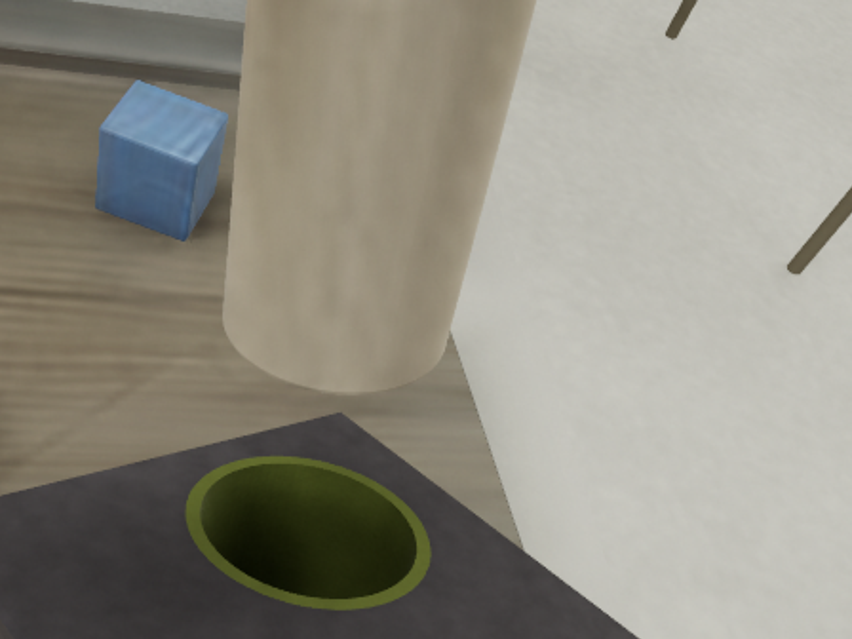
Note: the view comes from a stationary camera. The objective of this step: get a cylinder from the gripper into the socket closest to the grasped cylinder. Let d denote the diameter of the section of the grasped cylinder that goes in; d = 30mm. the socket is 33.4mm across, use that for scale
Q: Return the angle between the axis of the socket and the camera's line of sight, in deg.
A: 55°
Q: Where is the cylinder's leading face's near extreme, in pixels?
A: (316, 396)
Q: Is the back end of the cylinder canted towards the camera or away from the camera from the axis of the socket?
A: Towards
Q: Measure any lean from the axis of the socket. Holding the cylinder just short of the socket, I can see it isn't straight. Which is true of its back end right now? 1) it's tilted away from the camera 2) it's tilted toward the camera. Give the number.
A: 2
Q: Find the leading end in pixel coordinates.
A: (334, 328)
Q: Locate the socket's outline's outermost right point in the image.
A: (418, 553)
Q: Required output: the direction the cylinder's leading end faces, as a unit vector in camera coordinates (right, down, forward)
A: [-0.10, 0.74, 0.67]
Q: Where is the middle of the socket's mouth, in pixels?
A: (309, 525)
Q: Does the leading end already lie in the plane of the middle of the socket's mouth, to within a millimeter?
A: No
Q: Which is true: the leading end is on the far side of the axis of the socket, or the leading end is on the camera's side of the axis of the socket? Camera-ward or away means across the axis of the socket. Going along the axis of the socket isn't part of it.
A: Camera's side
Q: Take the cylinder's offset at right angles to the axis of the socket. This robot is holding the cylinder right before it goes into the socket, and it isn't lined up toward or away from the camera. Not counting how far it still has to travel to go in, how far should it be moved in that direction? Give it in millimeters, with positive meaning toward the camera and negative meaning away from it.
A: -1 mm
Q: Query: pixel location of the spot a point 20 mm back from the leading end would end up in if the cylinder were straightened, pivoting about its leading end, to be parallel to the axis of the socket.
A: (370, 181)
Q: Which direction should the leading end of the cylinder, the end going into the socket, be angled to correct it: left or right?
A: left
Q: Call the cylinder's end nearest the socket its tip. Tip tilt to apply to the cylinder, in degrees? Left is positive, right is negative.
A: +4°
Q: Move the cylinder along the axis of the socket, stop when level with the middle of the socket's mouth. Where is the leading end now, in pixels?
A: (285, 522)
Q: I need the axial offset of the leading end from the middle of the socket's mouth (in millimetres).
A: 32 mm
